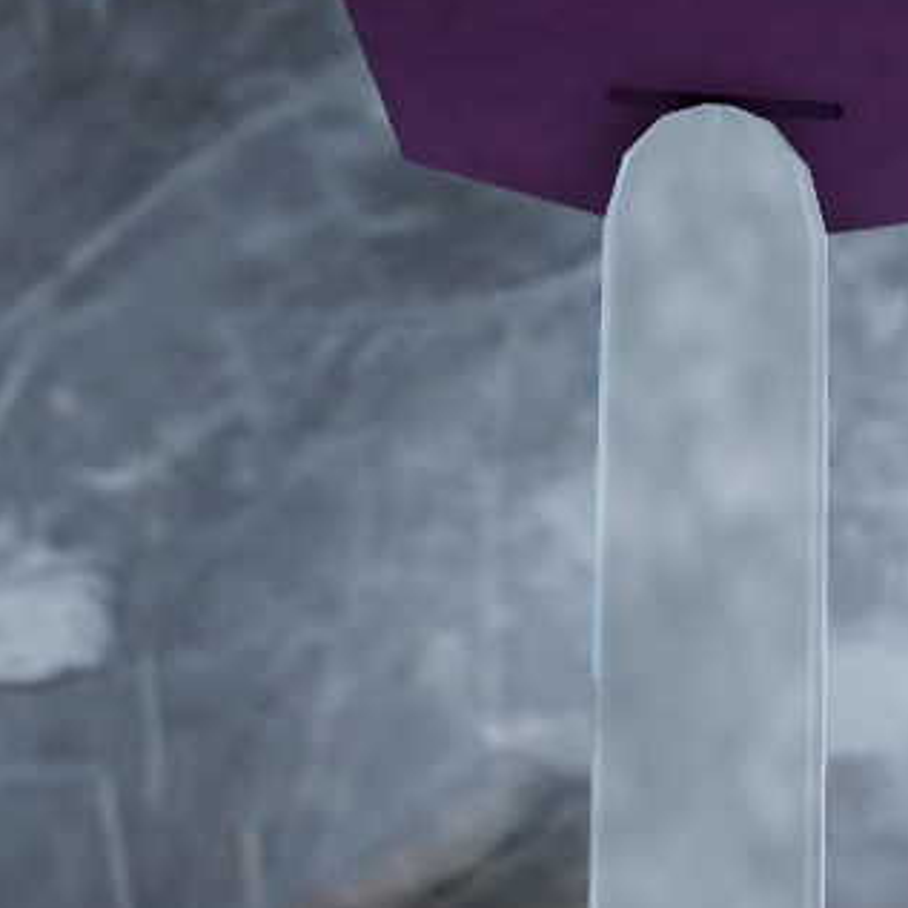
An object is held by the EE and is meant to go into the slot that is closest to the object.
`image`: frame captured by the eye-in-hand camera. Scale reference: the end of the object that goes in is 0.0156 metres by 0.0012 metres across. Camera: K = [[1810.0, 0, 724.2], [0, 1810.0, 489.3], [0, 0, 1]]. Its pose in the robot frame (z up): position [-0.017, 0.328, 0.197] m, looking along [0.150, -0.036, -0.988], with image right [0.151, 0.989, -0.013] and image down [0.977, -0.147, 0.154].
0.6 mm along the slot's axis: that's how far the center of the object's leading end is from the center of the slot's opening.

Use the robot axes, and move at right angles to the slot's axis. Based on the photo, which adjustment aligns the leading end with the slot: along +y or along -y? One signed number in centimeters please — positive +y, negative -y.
0.03

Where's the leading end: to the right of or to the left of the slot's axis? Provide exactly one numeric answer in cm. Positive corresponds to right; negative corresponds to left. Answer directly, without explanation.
-0.03

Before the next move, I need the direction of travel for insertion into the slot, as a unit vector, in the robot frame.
[-0.90, 0.21, -0.38]

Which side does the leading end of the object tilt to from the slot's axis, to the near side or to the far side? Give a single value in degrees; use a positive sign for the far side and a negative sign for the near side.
-3

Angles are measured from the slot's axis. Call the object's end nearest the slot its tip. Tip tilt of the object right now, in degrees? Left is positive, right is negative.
+4°

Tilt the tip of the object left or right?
Right

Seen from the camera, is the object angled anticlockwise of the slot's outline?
No

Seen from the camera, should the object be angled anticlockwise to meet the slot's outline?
Yes

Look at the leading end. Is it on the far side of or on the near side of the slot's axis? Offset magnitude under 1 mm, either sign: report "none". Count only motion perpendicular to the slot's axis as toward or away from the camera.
none

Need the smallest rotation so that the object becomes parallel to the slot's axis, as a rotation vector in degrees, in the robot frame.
[1, -3, -3]
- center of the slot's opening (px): (722, 103)
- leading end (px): (717, 108)
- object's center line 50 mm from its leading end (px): (708, 834)
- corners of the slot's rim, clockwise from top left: (599, 85), (846, 103), (843, 120), (601, 103)
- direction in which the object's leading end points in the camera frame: [0.01, -0.98, 0.18]
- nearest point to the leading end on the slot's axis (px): (722, 110)
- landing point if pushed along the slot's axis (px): (718, 100)
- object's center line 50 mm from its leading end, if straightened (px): (660, 831)
